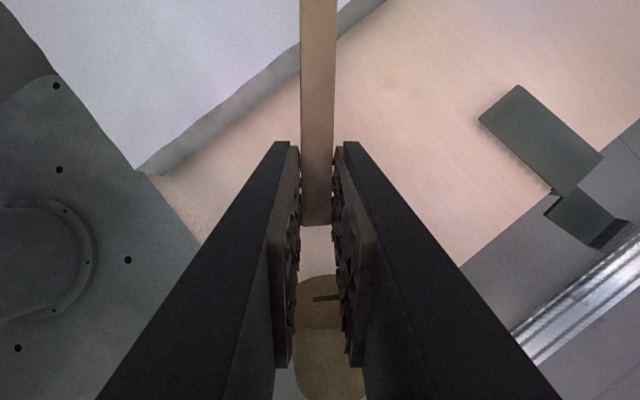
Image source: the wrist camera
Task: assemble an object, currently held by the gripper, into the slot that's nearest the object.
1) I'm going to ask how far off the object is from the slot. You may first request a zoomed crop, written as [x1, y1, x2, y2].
[220, 100, 460, 340]
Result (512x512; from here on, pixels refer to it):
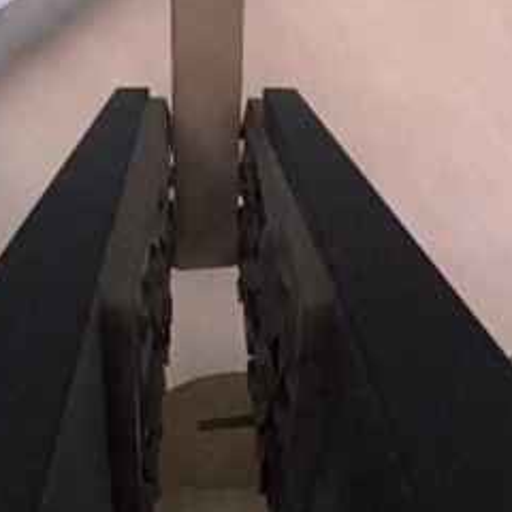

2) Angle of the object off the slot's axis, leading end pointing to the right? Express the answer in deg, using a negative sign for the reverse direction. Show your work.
Leading end at (205, 268)
30 mm back along its center line: (207, 34)
If it were straight, that would be at (175, 35)
The difference has a component of 31.6 px to the right
At about 8.54 px/mm, that's 31.6 / 8.54 = 3.7 mm
Its tail end leans asin(3.7 / 30) = 7° that way, so its leading end points to the left
So: -7

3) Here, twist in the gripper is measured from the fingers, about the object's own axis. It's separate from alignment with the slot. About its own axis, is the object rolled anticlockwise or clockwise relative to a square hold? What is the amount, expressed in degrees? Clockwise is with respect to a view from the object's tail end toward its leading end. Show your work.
Across its leading end, its midline runs from (173, 270) to (236, 266)
Square in the fingers, that would run from (173, 268) to (237, 268)
So it's rolled about 8° anticlockwise
So: 8° anticlockwise

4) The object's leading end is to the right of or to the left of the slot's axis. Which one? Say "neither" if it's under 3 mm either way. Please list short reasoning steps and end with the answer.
Leading end at (205, 268), slot at (226, 423)
Gap along the axis ≈ 24.2 mm
Pushed straight in, it lands at (225, 421)
Its miss has a component of 1.6 px to the left
Scale that way ≈ 6.93 px/mm
Offset = 1.6 / 6.93 = 0.2 mm
So: neither

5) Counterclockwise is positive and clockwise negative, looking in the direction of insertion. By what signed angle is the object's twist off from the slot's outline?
+8°

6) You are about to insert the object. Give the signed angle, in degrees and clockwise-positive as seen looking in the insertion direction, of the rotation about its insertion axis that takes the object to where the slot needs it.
+8°
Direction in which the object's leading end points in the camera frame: [-0.01, 0.94, 0.35]
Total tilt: 7°
